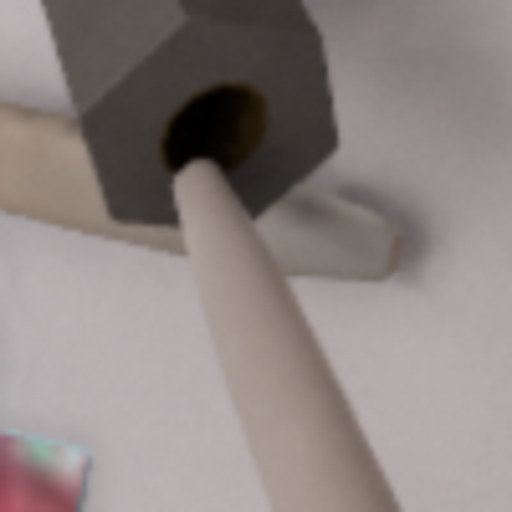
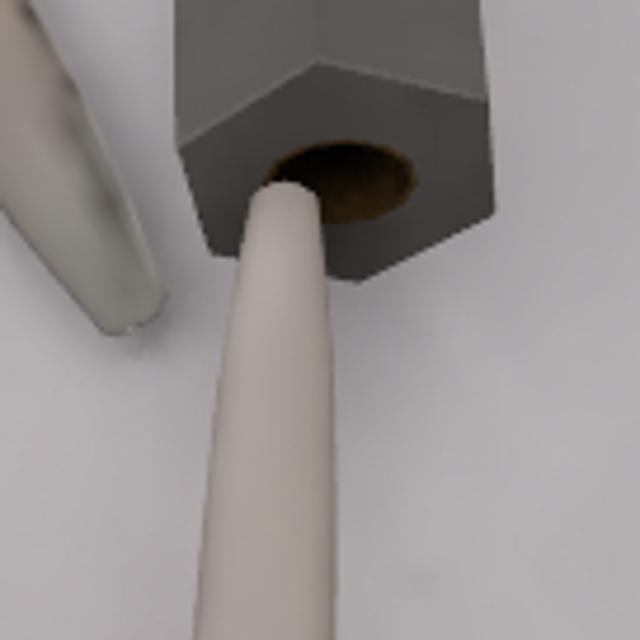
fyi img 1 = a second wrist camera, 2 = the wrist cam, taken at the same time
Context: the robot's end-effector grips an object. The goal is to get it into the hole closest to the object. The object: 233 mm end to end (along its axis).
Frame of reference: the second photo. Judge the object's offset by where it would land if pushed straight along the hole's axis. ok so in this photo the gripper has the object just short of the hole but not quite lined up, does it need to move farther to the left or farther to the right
farther to the right

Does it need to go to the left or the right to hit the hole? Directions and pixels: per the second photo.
right

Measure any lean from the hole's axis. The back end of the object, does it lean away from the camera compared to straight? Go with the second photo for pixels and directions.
Yes

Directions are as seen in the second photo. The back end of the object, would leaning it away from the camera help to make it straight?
No

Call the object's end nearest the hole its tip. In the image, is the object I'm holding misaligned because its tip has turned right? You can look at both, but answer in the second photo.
Yes

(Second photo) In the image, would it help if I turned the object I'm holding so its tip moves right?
No
